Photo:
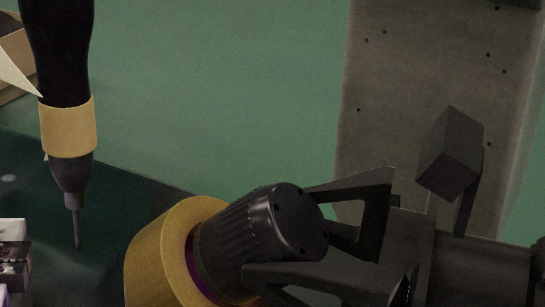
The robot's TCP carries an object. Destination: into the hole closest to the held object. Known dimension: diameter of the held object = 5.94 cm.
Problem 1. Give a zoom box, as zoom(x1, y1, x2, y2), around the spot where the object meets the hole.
zoom(130, 97, 340, 307)
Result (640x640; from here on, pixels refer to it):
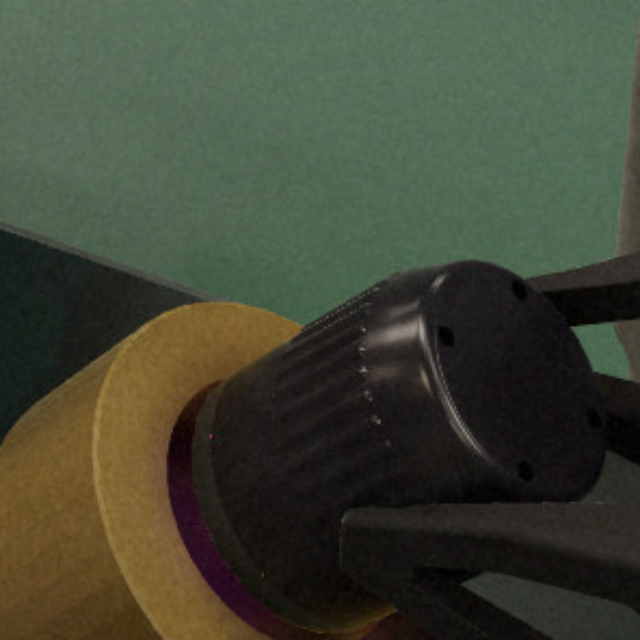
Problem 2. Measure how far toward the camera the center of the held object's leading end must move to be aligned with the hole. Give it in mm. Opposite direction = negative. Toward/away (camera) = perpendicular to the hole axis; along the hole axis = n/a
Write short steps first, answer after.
Leading end at [294, 501], hole at [285, 510]
Gap along the axis ≈ 2.2 mm
Pushed straight in, it lands at [287, 505]
Its miss has a component of 4.1 px away from the camera
Scale that way ≈ 3.35 px/mm
Offset = 4.1 / 3.35 = 1.2 mm
Answer: +1.2
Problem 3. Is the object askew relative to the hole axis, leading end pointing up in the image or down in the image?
up
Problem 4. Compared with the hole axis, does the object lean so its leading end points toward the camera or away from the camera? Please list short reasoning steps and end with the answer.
If it were straight, the object would be seen about 47° from end-on
It's seen about 50° from end-on
Its rear end leans 50 - 47 = 3° away from the camera, so its leading end points toward the camera
Answer: toward
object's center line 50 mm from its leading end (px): [469, 407]
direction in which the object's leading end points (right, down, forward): [-0.71, 0.44, 0.56]
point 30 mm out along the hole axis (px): [381, 451]
